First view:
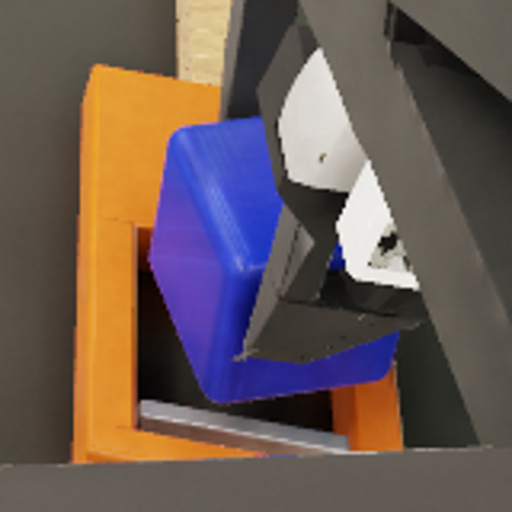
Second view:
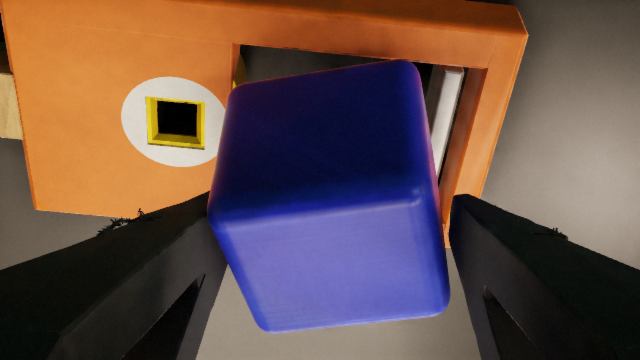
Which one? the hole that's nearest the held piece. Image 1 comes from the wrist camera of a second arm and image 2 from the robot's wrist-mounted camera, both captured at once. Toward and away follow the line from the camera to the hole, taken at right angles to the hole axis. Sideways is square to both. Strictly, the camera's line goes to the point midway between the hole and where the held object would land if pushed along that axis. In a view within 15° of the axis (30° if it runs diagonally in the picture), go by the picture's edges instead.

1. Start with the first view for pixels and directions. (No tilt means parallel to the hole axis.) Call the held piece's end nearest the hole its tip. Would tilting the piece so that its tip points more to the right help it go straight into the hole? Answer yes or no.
no
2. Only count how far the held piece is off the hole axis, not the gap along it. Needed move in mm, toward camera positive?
3.8 mm
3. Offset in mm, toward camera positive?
-3.8 mm
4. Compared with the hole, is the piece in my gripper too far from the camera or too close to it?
It's too far from the camera.
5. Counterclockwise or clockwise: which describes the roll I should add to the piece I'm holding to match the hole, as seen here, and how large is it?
Clockwise, 18°.
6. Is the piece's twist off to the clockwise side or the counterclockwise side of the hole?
counterclockwise
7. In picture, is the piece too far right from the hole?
Yes
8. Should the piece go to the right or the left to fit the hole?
It should go to the left.
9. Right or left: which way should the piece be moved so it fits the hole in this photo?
left
